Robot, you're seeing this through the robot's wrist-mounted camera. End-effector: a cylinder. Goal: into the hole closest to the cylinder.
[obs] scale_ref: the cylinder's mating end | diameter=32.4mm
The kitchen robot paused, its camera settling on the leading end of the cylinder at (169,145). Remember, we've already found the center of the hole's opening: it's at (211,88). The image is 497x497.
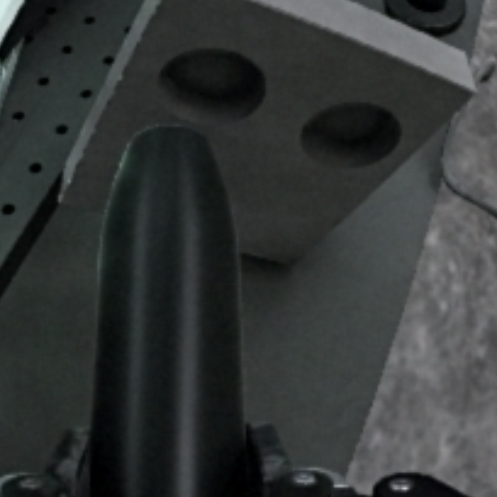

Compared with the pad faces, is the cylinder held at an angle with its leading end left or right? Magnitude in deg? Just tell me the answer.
Right, 1 degree

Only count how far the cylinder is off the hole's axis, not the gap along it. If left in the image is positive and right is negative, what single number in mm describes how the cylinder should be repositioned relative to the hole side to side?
-12 mm

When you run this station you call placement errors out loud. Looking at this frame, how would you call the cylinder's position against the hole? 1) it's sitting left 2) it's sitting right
1

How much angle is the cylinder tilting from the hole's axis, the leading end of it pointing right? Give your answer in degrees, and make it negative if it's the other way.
-4

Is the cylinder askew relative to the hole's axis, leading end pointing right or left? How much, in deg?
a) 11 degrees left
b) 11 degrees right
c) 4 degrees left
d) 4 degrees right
c

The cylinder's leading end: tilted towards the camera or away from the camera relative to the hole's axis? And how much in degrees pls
Towards, 6 degrees

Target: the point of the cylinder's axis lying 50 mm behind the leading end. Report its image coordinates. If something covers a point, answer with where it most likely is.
(169,302)

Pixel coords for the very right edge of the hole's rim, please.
(266,92)

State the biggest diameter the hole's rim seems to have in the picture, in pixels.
110 px

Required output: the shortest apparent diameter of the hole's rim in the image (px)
77 px

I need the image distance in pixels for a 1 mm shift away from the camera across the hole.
2.2

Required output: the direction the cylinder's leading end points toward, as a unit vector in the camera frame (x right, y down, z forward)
[0.01, -0.87, 0.49]

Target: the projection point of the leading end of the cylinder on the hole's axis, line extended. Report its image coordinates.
(209,148)

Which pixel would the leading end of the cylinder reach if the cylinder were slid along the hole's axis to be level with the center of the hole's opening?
(174,85)
